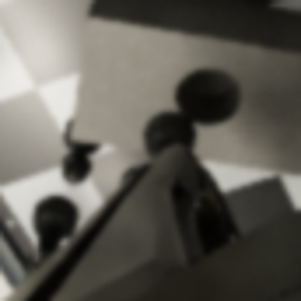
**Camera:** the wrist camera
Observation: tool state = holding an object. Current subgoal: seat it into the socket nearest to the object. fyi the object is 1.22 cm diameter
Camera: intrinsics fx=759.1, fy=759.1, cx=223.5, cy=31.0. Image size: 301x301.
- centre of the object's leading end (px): (170, 132)
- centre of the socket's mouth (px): (208, 97)
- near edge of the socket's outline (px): (209, 68)
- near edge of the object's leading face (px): (170, 110)
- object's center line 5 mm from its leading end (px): (169, 144)
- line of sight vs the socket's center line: 31°
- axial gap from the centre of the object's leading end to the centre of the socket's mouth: 12 mm
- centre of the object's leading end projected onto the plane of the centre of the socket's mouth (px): (172, 104)
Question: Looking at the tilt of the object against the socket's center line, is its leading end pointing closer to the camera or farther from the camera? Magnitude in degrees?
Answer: Unclear from this view: probably between 20° closer and 13° farther. A closer look or another angle would help.
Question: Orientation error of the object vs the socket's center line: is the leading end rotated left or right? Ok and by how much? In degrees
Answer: Can't tell exactly from this view: somewhere between 6° left and 27° right. I'd look again from closer, or from another side.
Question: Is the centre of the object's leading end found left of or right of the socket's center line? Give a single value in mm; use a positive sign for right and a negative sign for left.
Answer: -9
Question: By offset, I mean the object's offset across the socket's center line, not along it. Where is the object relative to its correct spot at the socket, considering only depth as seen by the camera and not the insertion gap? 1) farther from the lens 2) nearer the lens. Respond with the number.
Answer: 1
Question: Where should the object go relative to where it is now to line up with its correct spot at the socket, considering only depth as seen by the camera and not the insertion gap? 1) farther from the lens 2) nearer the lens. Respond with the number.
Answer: 2
